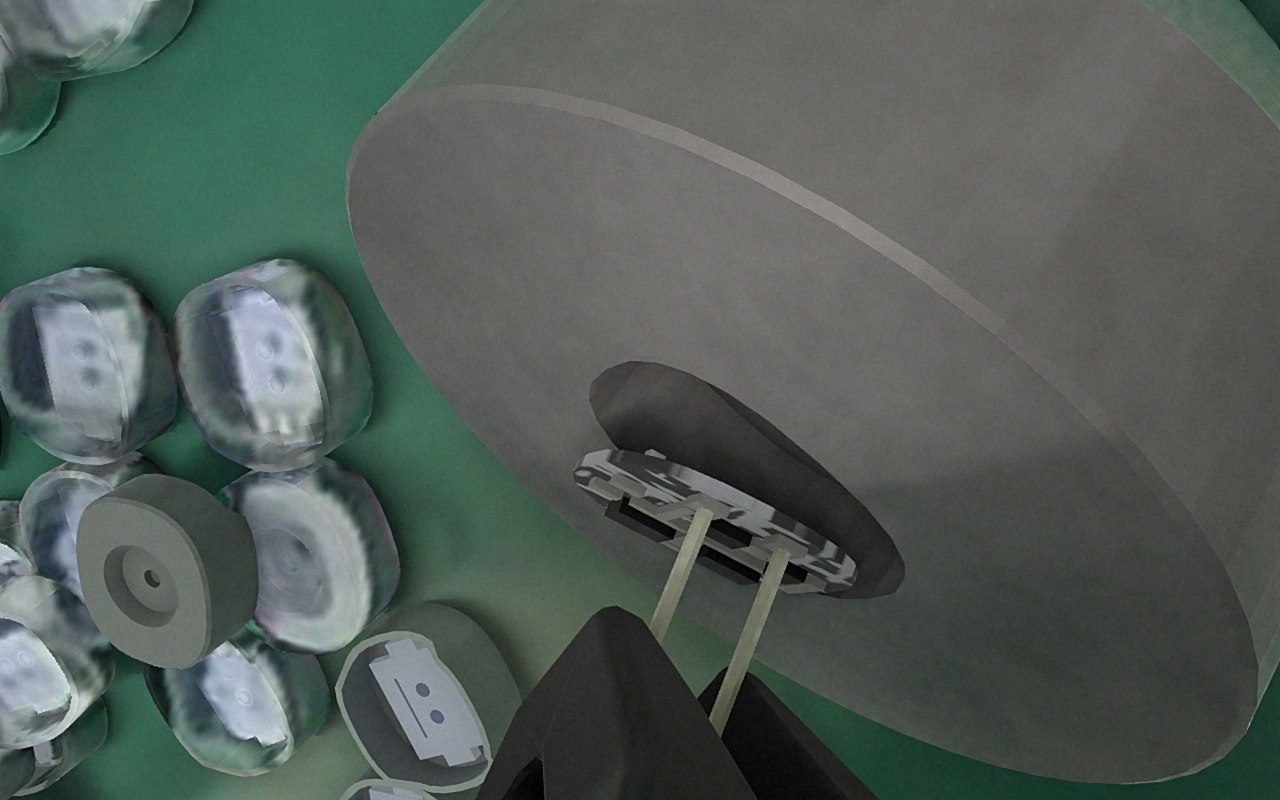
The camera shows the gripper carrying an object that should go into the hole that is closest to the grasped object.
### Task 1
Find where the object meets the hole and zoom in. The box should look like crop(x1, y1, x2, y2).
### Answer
crop(500, 250, 1050, 800)
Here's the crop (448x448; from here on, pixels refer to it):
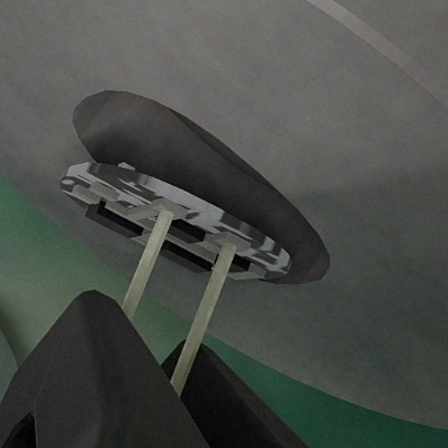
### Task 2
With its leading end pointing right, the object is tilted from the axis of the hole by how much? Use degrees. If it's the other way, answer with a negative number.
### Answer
-12
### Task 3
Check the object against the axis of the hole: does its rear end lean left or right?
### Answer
Right
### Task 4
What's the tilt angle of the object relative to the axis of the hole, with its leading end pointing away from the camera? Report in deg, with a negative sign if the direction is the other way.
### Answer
-5
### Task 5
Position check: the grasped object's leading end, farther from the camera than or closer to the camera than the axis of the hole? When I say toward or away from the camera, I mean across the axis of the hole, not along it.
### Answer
Farther
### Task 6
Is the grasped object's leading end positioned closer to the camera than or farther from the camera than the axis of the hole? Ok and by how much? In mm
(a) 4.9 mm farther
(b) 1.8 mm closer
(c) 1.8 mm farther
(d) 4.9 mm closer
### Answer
c
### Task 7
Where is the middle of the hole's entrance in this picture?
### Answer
[195, 192]
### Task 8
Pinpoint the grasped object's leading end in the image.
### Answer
[179, 207]
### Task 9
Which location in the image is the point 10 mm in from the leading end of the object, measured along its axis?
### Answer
[145, 293]
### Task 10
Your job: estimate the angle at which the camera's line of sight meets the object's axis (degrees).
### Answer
75
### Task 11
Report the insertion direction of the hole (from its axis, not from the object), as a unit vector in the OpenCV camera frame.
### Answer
[0.56, -0.74, 0.38]
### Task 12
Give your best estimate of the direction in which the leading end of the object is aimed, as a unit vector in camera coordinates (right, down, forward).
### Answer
[0.38, -0.87, 0.31]
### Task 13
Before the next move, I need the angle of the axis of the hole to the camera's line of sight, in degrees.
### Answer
68
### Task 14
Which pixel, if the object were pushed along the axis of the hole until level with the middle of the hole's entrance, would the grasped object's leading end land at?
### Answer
[188, 195]
